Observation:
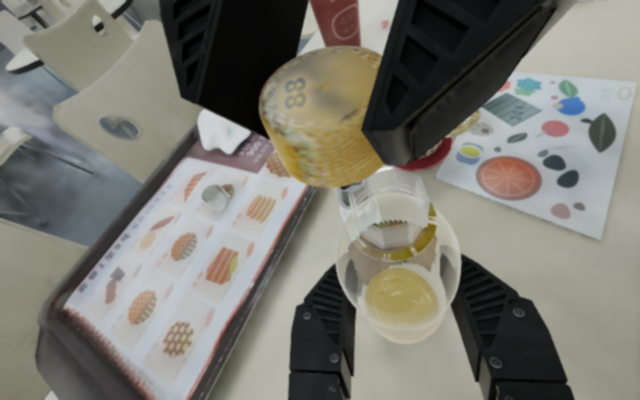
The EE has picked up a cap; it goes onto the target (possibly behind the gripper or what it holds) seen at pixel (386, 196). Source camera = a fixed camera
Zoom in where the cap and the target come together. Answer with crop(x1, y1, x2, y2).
crop(200, 0, 460, 260)
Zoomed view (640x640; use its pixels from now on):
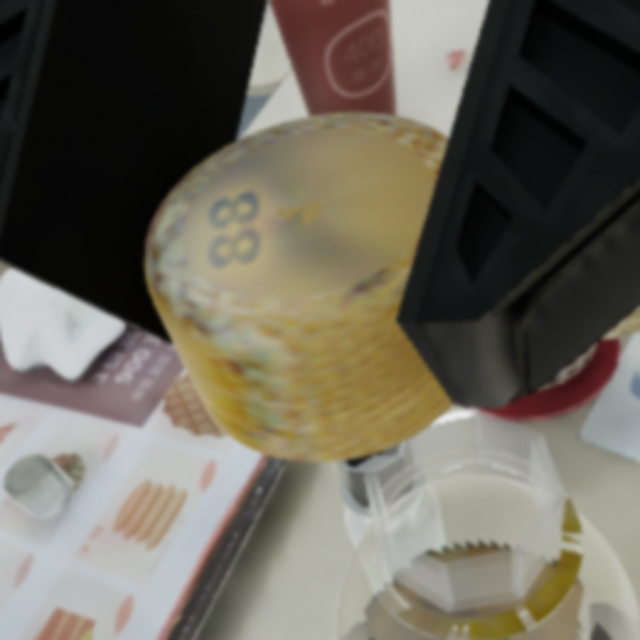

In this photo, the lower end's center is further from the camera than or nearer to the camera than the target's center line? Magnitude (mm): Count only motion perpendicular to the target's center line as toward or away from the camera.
Further, 5.7 mm

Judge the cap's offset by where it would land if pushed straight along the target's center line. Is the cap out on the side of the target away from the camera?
Yes

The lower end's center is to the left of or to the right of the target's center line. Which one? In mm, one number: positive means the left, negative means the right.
10.6

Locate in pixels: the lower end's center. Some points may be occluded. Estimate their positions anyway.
(333, 344)

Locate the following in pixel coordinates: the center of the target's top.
(458, 483)

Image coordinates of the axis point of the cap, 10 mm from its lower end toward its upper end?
(317, 270)

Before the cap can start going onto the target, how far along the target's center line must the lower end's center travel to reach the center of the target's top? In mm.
23.7 mm

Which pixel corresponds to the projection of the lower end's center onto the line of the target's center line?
(443, 356)

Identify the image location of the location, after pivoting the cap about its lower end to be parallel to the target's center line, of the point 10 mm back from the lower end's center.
(309, 269)

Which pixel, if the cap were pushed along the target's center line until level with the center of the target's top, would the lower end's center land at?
(372, 466)

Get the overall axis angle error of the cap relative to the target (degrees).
5°
